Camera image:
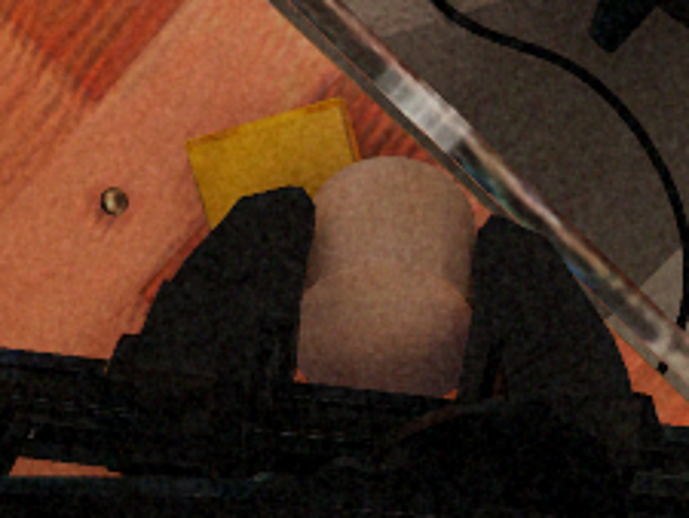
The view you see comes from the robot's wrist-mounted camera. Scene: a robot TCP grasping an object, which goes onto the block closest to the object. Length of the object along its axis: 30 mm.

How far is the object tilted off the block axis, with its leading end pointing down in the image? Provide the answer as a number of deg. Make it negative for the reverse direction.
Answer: -26
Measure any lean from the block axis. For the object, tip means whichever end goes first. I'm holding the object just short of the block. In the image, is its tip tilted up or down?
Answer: Up
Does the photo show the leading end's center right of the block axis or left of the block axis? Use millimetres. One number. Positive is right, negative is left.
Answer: +19
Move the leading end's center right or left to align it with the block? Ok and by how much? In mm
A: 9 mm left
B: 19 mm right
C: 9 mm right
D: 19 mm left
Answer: D
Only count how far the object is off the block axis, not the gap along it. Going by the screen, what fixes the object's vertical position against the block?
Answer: Bring it higher
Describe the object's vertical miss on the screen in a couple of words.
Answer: Too far down
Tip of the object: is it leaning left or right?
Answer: Right.
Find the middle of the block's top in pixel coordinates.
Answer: [281, 194]
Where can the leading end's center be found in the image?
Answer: [390, 229]
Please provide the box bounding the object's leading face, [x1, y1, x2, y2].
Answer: [306, 154, 475, 296]
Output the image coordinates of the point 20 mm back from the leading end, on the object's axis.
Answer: [385, 300]
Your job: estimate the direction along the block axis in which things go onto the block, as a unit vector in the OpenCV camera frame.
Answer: [0.04, -0.19, 0.98]
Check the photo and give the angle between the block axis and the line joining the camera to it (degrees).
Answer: 8
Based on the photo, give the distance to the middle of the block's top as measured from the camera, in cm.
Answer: 18.6 cm
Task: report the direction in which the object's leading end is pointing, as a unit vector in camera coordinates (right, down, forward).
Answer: [0.08, -0.60, 0.80]
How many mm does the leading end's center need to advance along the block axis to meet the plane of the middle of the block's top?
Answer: Hard to tell when looking along the axis: probably 0 to 15 mm. A look from the side would help.
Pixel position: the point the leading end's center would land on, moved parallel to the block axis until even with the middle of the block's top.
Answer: [390, 223]
